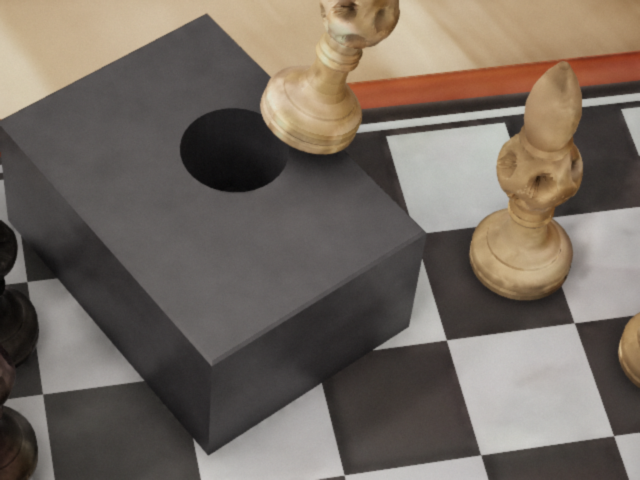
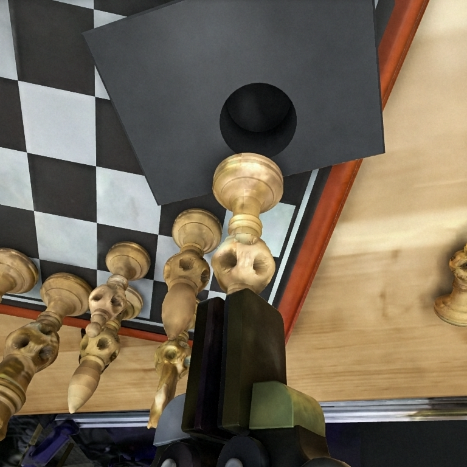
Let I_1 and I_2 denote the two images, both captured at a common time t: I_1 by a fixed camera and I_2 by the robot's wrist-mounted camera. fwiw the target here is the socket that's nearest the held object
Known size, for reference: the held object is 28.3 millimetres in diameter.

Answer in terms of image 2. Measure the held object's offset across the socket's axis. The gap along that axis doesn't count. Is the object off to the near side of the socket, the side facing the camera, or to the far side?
far
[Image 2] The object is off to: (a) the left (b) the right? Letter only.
a
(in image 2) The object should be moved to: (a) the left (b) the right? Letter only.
b
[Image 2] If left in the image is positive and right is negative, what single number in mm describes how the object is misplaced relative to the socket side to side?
+3 mm
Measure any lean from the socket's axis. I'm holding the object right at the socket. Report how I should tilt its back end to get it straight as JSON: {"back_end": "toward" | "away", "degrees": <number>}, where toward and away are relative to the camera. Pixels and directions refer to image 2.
{"back_end": "toward", "degrees": 16}
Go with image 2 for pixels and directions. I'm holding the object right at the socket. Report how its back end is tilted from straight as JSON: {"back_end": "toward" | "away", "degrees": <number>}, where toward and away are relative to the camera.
{"back_end": "away", "degrees": 16}
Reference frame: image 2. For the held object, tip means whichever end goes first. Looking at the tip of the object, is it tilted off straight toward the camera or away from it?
Toward
